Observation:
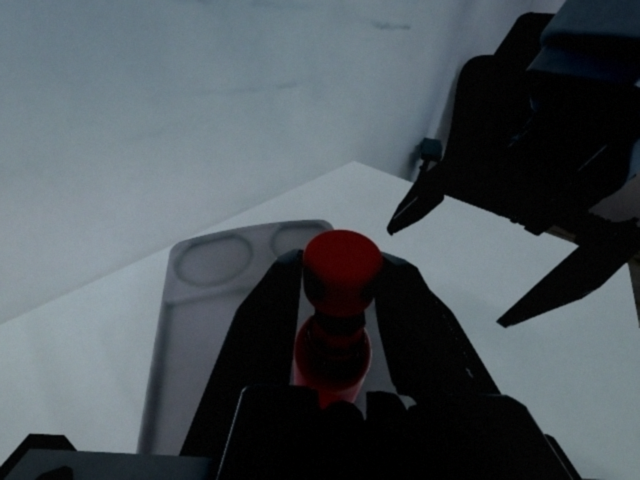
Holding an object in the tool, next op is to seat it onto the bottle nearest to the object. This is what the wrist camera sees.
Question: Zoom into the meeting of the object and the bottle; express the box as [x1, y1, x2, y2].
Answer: [260, 210, 420, 370]
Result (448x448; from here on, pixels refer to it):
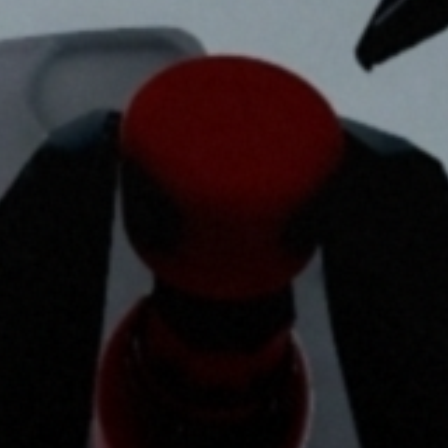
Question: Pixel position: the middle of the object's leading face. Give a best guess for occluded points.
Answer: (221, 211)
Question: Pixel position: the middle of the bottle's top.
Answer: (223, 284)
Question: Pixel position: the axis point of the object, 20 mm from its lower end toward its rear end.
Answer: (234, 119)
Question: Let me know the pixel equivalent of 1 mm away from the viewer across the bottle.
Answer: 5.2
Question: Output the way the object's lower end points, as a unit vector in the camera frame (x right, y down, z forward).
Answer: [-0.04, 0.75, 0.66]
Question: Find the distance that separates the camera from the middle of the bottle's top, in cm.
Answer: 11.8 cm
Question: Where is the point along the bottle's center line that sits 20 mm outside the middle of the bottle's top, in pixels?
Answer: (238, 207)
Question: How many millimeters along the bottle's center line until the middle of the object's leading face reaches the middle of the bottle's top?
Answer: 16.0 mm
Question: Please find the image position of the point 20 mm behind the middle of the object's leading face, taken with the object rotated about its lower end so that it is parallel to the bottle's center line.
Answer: (237, 117)
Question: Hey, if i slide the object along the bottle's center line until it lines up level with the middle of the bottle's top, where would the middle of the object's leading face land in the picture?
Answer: (210, 271)
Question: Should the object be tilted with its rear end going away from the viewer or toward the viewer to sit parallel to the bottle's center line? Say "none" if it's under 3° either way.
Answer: none
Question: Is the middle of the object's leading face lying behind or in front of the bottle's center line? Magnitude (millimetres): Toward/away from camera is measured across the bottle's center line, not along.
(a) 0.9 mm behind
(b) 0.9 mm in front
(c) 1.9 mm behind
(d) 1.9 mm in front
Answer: c
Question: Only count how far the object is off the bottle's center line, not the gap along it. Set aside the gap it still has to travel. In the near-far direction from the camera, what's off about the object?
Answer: It's too far from the camera.
